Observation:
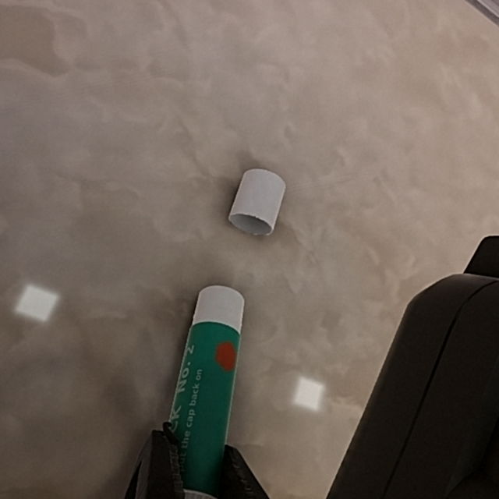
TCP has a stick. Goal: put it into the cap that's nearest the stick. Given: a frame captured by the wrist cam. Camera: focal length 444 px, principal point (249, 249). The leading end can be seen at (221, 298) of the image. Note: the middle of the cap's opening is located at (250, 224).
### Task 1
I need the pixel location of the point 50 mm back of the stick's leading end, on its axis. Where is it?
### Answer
(197, 429)

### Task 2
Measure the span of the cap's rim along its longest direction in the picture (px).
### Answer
44 px

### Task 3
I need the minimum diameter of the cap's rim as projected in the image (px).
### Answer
17 px

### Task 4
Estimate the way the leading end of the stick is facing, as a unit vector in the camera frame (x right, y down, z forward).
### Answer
[0.11, -0.77, 0.63]

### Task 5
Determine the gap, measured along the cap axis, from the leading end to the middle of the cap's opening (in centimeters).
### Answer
3.44 cm

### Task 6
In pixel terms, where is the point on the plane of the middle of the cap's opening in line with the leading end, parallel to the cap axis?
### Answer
(247, 221)

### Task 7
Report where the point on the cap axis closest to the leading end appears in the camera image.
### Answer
(225, 300)

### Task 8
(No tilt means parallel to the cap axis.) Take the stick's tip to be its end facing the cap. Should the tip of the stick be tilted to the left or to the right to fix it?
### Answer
The tip should be tilted to the right.

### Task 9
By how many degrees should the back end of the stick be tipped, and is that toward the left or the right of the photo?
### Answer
7°, toward the left.

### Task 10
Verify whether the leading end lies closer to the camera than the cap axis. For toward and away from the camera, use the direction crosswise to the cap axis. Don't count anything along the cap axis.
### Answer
Yes

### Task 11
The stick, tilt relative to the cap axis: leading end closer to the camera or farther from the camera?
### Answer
Farther
